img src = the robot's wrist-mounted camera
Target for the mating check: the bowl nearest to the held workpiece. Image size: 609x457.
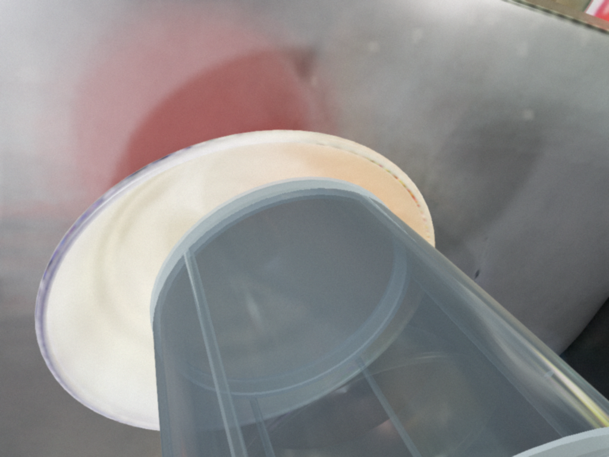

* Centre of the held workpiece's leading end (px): [285, 291]
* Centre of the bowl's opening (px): [258, 313]
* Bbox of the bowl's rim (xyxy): [45, 142, 428, 429]
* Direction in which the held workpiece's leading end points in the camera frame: [-0.36, -0.55, 0.75]
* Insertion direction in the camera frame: [-0.32, -0.59, 0.74]
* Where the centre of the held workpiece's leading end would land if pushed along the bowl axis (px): [281, 282]

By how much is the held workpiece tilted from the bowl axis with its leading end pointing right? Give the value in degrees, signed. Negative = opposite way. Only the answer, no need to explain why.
-3

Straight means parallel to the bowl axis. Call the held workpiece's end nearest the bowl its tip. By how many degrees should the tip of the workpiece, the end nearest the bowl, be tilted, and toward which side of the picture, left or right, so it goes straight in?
3° to the right

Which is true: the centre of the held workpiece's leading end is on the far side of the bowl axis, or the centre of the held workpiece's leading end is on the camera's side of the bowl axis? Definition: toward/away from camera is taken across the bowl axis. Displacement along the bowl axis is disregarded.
Camera's side

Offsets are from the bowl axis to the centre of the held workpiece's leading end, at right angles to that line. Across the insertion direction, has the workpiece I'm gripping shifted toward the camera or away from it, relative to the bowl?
It has shifted toward the camera.

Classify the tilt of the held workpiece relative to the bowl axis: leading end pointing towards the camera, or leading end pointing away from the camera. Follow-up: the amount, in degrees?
Away, 2°
